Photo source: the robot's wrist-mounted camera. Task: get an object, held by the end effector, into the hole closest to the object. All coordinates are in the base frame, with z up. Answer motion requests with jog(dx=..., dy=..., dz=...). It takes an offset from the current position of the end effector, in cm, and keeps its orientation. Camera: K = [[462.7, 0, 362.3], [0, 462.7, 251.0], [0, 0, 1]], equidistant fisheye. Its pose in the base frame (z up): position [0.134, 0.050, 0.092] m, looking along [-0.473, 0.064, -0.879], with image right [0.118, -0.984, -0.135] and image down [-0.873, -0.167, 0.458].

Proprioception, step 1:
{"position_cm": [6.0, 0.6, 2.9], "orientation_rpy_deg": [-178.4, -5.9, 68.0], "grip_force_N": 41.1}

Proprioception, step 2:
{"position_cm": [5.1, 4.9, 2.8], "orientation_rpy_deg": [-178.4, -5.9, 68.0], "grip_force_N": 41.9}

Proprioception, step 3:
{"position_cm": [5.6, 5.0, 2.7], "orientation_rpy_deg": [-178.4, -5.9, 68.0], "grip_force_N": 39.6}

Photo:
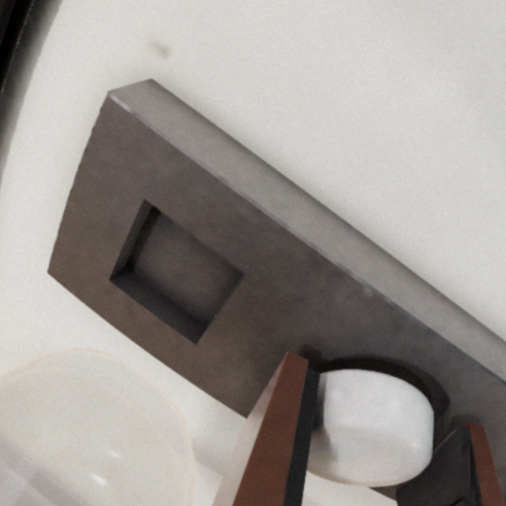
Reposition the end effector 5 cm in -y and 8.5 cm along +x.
jog(dx=8.5, dy=-5.0, dz=0.0)

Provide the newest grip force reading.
39.6 N

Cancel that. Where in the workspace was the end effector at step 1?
[6.0, 0.6, 2.9]

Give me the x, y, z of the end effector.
[5.6, 5.0, 2.7]
